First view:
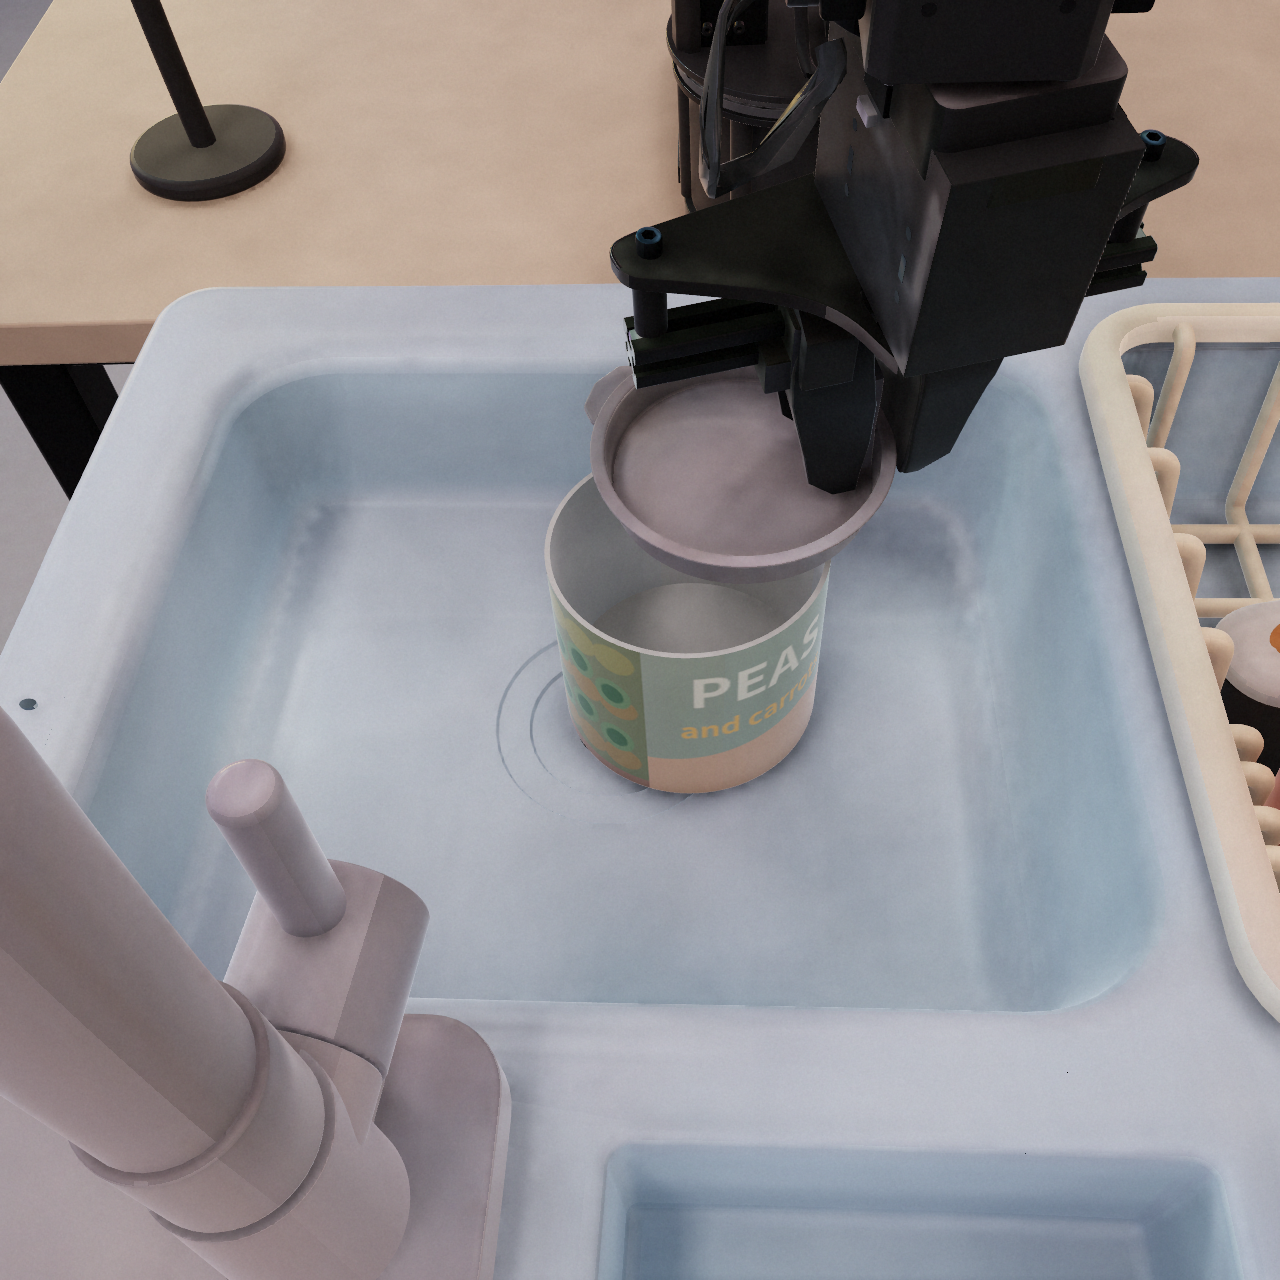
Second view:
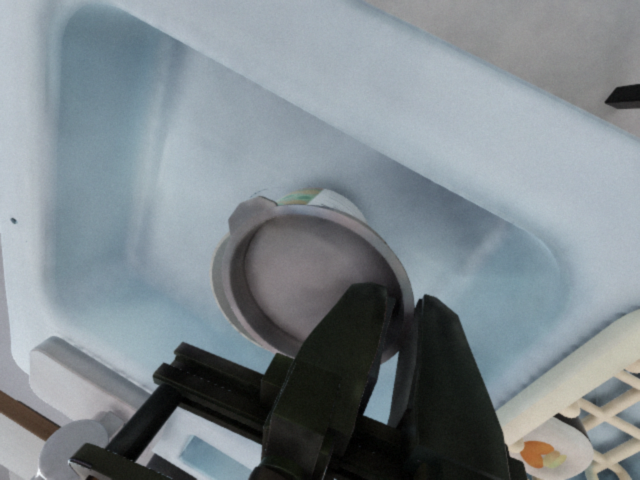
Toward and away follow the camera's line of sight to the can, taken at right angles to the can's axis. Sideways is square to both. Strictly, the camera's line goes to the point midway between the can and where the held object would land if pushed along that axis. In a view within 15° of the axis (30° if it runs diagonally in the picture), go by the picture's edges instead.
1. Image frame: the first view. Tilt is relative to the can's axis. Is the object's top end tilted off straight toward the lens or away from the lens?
Toward the lens, 4 degrees.

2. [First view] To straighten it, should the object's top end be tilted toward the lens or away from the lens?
Away from the lens, 4 degrees.

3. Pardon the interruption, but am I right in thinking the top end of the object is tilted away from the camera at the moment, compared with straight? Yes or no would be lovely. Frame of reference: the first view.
No

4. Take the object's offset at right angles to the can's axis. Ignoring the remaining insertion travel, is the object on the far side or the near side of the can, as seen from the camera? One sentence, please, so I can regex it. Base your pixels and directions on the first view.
It is on the far side.

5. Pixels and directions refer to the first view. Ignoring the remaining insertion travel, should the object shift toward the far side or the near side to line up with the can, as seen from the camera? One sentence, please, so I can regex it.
It should shift toward the near side.

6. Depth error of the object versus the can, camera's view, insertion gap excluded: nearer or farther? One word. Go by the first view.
farther

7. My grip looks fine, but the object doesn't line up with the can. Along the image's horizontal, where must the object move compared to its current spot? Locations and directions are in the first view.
To the left of it.

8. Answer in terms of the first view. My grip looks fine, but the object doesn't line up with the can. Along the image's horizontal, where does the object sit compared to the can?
To the right of it.

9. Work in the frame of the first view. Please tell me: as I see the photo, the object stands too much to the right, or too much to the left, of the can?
Too much to the right
